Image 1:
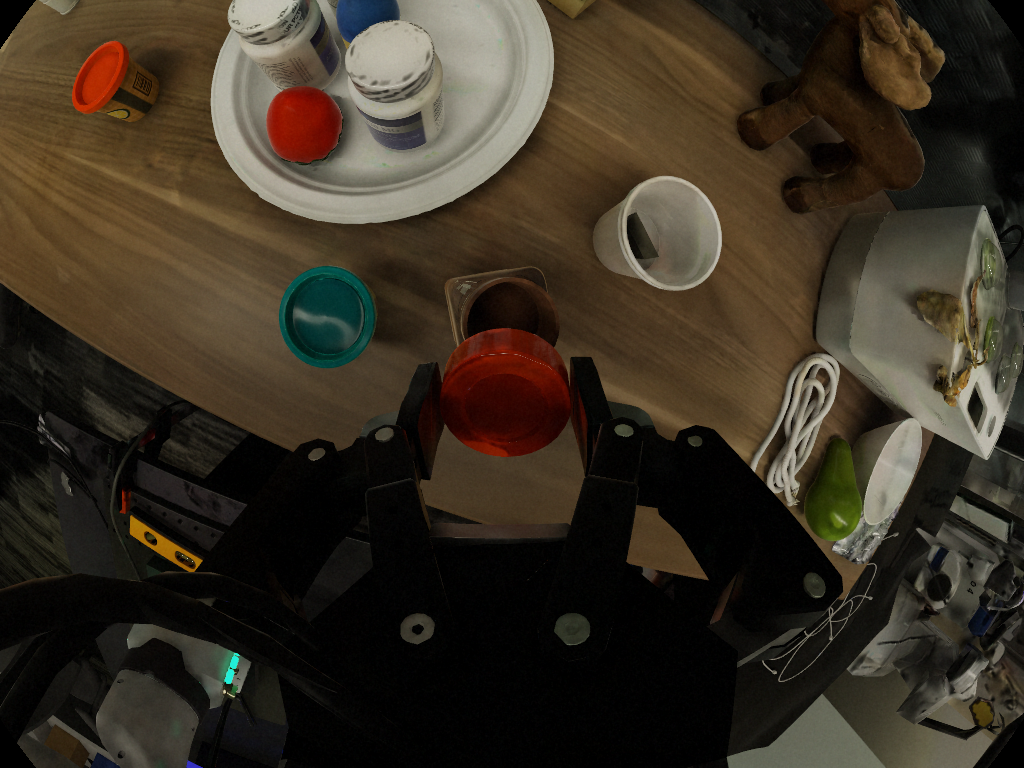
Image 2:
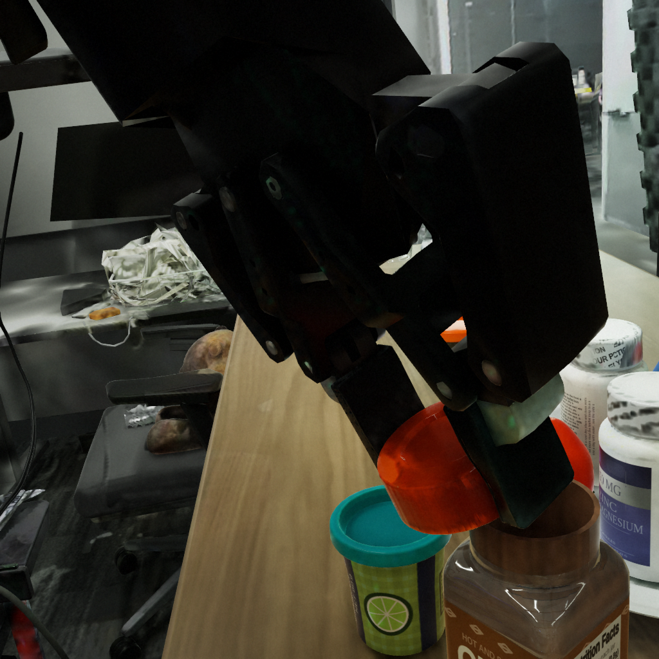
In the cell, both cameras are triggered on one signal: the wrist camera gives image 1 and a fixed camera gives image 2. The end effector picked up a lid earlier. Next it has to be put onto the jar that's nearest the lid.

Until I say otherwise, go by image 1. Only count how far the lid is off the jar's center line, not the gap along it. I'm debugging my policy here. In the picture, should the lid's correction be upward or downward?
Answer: Upward

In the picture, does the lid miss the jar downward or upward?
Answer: It misses downward in the picture.

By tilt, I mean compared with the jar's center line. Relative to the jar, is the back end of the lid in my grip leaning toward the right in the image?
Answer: No

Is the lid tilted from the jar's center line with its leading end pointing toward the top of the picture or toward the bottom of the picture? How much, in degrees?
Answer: up, 18°
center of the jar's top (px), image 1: (512, 326)
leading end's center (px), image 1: (506, 384)
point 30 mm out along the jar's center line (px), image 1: (529, 337)
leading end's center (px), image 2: (469, 478)
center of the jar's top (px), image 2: (532, 502)
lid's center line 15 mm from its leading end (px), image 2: (446, 435)
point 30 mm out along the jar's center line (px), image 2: (529, 409)
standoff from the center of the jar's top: 0.0132 m
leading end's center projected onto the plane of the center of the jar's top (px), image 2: (471, 519)
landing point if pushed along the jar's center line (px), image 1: (500, 375)
